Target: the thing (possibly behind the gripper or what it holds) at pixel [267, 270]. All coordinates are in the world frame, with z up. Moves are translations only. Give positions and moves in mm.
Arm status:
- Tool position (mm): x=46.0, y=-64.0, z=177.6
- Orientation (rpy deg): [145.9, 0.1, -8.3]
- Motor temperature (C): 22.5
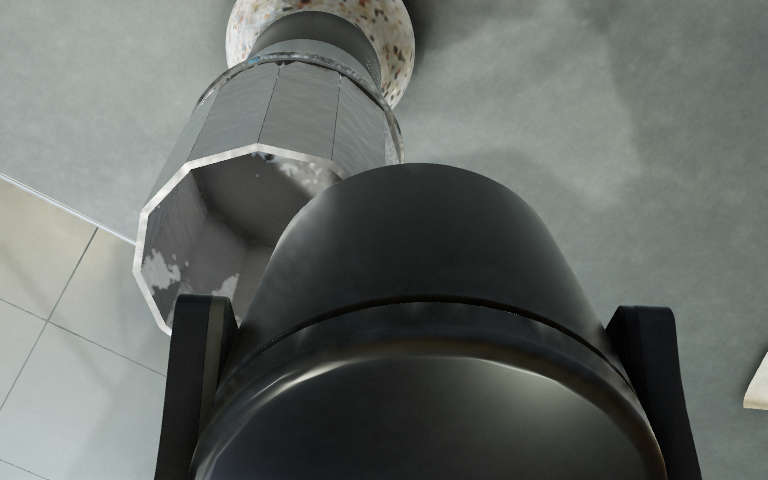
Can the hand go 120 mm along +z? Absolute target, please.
x=46.0, y=-64.0, z=297.6
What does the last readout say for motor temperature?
22.5 C
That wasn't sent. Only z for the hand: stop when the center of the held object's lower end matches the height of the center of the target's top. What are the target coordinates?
x=46.0, y=-64.0, z=166.9
